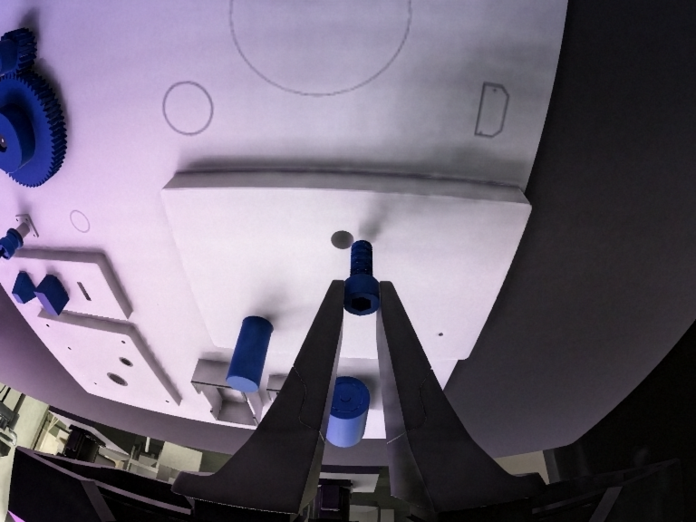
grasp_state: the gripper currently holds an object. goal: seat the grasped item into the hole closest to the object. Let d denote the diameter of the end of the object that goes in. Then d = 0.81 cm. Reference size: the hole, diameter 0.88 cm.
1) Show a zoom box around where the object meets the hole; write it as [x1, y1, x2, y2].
[320, 230, 420, 330]
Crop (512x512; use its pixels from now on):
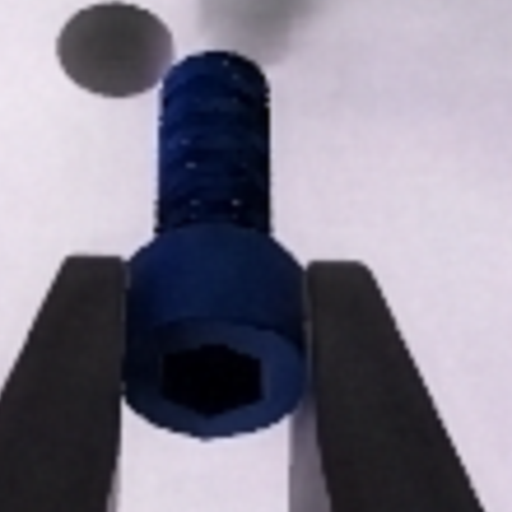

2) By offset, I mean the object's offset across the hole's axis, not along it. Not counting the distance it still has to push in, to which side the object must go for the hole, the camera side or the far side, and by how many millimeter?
To the far side, 1 mm.

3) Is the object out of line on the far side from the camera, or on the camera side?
On the camera side, 1 mm.

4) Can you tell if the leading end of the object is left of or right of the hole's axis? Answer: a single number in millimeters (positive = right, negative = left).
8

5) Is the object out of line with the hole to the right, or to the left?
right

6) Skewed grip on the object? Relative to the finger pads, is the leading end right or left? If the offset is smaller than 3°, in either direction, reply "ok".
ok

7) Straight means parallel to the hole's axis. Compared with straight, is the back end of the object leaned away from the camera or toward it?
Away from the camera

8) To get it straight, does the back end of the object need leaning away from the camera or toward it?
Toward the camera

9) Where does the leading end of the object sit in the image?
x=214, y=87

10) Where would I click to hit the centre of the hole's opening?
x=116, y=51

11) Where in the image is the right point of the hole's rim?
x=174, y=53

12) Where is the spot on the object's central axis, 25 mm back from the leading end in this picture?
x=213, y=340

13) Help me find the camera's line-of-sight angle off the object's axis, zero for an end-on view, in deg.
41°

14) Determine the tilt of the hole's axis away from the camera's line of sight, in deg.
37°

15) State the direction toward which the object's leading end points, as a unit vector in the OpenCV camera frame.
[0.03, -0.69, 0.73]

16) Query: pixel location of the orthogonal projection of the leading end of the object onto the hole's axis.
x=112, y=89

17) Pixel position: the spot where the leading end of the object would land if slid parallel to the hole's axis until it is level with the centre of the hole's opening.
x=214, y=48
